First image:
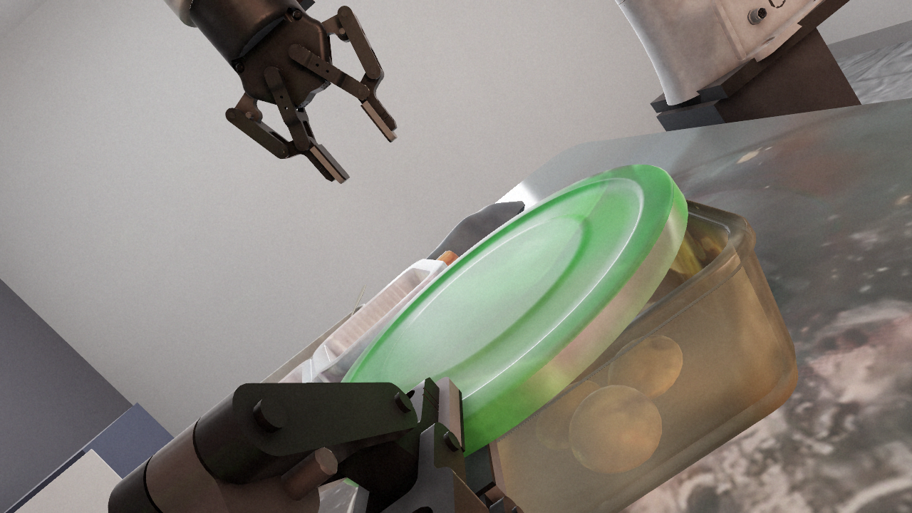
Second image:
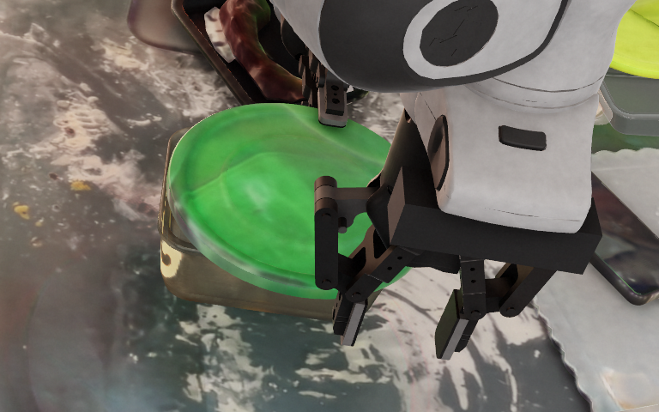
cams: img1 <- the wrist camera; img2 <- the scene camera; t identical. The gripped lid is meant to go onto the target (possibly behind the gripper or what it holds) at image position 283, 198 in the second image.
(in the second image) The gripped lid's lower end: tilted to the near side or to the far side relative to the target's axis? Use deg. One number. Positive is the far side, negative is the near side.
0
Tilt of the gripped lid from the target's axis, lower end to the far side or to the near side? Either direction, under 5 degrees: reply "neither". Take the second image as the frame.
neither
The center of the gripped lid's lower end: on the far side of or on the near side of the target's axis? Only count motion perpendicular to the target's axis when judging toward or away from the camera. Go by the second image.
near side
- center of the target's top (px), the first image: (524, 318)
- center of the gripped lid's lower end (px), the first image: (491, 310)
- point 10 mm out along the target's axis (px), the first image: (511, 302)
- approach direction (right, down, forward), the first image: [0.62, 0.76, 0.18]
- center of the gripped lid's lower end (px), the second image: (300, 199)
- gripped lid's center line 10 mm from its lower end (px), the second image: (302, 189)
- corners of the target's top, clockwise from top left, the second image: (170, 121), (396, 158), (404, 282), (154, 244)
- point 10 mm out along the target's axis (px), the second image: (286, 189)
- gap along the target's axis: 10 mm
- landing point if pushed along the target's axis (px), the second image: (297, 208)
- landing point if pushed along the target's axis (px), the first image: (504, 325)
